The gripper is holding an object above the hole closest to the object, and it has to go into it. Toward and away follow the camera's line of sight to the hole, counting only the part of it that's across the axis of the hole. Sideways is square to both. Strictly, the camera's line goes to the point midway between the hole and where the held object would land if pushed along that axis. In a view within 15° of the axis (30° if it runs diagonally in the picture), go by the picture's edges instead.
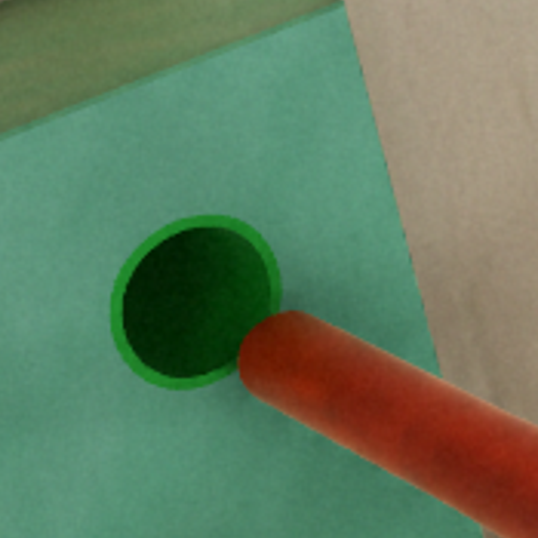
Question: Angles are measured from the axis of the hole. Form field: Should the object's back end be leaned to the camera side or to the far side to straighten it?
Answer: The back end should be leaned 6° to the far side.

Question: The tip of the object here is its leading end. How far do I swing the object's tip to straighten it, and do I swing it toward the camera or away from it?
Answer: 6°, toward the camera

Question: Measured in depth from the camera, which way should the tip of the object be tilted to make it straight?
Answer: Toward the camera

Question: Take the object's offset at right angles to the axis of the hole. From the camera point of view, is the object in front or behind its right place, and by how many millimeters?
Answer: Behind, 9.6 mm
